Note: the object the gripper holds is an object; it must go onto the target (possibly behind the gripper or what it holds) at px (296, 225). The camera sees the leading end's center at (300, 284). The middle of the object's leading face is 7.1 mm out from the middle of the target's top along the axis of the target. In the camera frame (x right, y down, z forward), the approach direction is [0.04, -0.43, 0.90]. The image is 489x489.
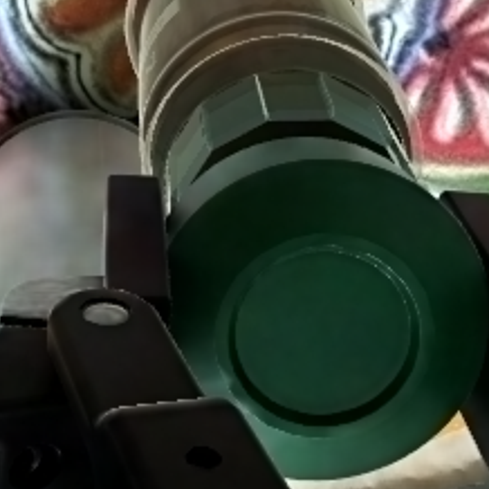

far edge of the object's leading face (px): (338, 419)
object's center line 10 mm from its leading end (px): (312, 311)
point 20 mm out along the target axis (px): (318, 308)
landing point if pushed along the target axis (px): (293, 256)
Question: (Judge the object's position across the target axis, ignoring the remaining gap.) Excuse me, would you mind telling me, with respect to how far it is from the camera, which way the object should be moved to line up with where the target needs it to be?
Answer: Nearer the camera
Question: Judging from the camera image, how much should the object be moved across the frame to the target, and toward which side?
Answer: 1 mm toward the right
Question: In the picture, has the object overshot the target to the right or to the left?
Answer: It has overshot to the left.
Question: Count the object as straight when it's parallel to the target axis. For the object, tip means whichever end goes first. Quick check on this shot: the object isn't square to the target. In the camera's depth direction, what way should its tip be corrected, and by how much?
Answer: Toward the camera, 12°
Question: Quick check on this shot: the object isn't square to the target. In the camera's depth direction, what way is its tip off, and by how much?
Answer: Away from the camera, 12°
